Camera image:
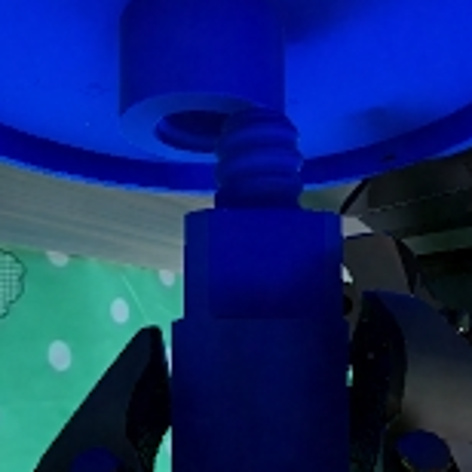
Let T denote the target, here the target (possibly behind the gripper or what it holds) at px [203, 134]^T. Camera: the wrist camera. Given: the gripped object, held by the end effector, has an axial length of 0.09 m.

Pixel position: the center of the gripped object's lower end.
(257, 122)
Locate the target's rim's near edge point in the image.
(201, 111)
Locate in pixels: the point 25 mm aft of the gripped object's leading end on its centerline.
(258, 223)
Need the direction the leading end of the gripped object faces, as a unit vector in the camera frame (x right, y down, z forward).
[0.00, -1.00, 0.02]
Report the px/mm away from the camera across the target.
1.6
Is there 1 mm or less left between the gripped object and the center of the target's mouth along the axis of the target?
Yes
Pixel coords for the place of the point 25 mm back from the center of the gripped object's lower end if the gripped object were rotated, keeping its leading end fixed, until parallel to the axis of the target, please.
(257, 222)
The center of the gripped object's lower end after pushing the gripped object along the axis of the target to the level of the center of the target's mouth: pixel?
(257, 120)
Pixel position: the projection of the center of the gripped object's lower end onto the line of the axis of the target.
(203, 136)
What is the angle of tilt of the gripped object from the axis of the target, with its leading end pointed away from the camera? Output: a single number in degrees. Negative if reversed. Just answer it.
-1
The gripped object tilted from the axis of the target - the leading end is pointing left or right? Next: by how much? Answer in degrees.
0°
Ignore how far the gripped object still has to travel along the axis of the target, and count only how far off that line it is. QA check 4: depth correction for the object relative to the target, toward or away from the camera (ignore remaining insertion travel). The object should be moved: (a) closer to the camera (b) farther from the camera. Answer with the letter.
b
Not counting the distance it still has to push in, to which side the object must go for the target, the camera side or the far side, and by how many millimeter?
To the far side, 8.9 mm.
